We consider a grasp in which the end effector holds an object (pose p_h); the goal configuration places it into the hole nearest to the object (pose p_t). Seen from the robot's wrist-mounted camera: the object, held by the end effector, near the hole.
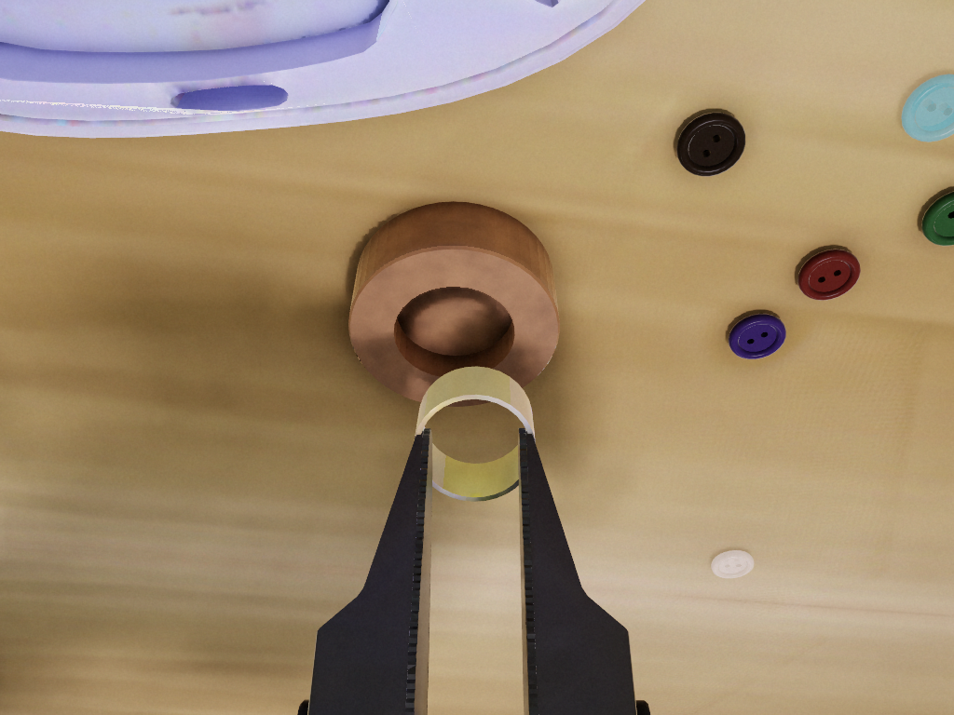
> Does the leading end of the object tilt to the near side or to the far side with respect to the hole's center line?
far side
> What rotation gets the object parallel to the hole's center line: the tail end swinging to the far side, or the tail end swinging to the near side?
far side
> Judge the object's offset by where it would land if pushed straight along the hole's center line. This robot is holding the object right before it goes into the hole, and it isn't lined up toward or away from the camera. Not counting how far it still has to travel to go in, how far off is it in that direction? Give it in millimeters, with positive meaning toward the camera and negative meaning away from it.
-4.3 mm
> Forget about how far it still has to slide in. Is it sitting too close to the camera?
No
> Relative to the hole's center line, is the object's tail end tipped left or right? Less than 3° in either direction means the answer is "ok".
ok
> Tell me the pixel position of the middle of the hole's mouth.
[454, 334]
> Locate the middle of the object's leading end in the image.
[475, 418]
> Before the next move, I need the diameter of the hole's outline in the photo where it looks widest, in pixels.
121 px
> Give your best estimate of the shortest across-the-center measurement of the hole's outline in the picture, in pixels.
91 px
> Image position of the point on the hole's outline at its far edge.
[454, 378]
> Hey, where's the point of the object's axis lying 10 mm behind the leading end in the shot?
[474, 447]
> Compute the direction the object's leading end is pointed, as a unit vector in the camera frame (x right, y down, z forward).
[0.01, -0.39, 0.92]
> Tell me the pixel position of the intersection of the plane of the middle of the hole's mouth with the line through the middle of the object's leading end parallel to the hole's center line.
[475, 352]
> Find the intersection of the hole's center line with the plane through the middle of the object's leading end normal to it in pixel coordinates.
[452, 400]
